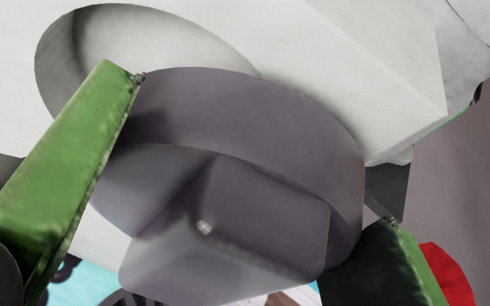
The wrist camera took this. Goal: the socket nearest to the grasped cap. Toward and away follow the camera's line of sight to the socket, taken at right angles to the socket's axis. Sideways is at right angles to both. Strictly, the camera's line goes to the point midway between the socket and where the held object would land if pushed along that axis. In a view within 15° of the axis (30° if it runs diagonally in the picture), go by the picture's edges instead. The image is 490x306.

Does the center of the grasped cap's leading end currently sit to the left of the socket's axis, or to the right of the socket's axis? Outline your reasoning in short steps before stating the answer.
Leading end at x=230, y=163, socket at x=160, y=123
Gap along the axis ≈ 5.5 mm
Pushed straight in, it lands at x=235, y=146
Its miss has a component of 78.7 px to the right
Scale that way ≈ 4.07 px/mm
Offset = 78.7 / 4.07 = 19.3 mm
Final answer: Right

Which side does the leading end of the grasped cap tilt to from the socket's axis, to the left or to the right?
Left

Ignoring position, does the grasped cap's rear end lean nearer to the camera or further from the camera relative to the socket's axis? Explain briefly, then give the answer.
Leading end at x=230, y=163
30 mm back along its center line: x=194, y=288
If it were straight, that would be at x=192, y=282
The difference has a component of 6.0 px further from the camera
At about 1.94 px/mm, that's 6.0 / 1.94 = 3.1 mm
Its rear end leans asin(3.1 / 30) = 6° that way, so its leading end points nearer to the camera
Final answer: Further
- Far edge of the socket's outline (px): x=142, y=186
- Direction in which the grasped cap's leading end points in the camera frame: [0.22, -0.81, 0.55]
